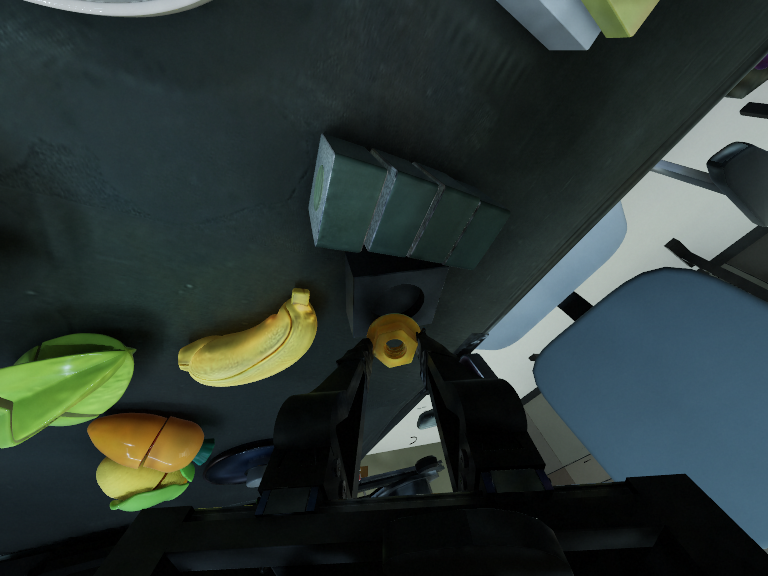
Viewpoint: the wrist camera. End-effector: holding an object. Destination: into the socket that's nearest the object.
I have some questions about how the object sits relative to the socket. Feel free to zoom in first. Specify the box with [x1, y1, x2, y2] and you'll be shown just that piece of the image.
[310, 250, 460, 400]
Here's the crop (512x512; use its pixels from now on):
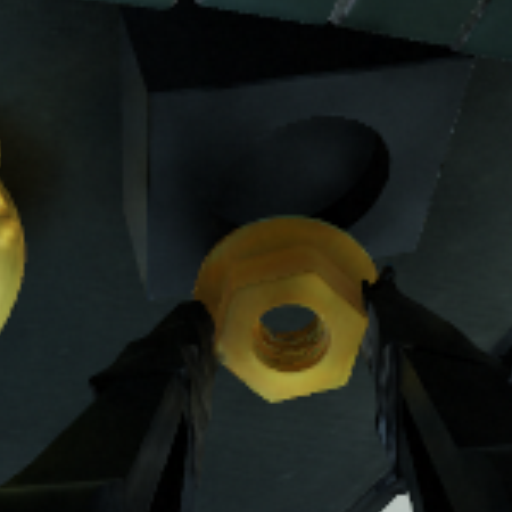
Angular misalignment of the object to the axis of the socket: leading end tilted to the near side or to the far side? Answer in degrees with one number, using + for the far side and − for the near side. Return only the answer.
26
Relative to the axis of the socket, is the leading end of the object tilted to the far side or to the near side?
far side
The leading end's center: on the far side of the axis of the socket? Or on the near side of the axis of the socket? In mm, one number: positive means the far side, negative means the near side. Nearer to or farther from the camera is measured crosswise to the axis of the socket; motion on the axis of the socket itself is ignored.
9.3
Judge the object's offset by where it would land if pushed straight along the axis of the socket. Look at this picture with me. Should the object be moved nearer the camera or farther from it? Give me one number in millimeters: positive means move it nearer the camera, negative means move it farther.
+9.3 mm
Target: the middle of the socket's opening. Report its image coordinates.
(301, 189)
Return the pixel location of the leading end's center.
(287, 299)
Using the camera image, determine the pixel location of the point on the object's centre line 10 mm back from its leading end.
(289, 330)
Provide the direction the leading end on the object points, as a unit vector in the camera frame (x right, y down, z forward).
[-0.01, -0.35, 0.94]
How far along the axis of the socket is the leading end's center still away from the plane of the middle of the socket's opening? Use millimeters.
15.0 mm
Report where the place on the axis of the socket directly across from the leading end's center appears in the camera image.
(329, 249)
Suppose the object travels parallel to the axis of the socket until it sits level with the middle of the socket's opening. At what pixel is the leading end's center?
(263, 239)
